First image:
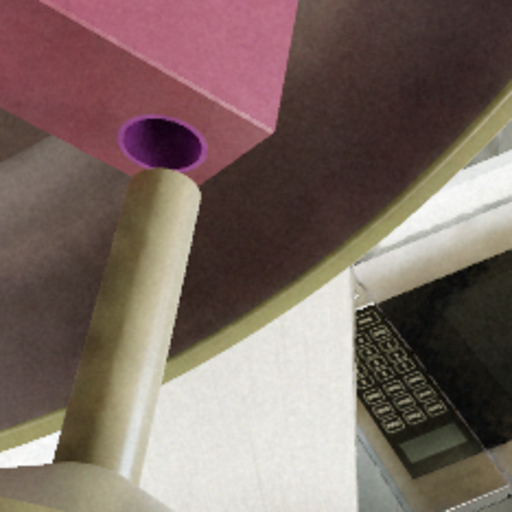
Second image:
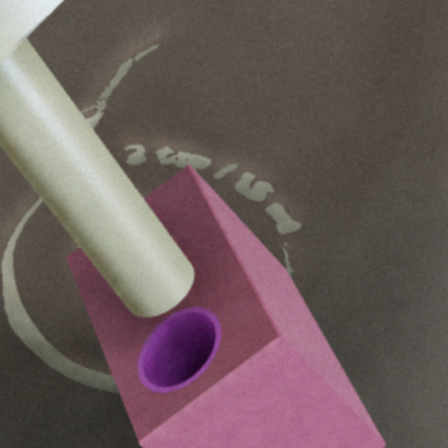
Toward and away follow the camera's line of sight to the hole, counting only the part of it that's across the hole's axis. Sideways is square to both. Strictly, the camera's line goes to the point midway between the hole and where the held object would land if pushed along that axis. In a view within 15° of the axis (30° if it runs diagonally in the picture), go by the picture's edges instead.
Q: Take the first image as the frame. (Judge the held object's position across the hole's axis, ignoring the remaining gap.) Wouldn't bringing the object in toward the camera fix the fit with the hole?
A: No

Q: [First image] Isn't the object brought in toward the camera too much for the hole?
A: Yes

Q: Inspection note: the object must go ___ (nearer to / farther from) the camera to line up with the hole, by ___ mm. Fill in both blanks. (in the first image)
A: Farther from, 3.9 mm

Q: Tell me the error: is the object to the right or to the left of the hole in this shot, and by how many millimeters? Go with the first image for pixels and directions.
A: To the right, 1.9 millimeters

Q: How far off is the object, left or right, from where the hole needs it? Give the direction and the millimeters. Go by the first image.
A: 1.9 mm right

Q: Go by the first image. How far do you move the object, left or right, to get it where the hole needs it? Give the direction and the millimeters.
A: 1.9 mm left

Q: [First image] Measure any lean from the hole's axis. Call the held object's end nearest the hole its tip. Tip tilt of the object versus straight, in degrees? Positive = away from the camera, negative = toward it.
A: +7°

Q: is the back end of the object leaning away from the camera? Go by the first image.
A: no

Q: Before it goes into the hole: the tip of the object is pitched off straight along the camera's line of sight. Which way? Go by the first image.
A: Away from the lens
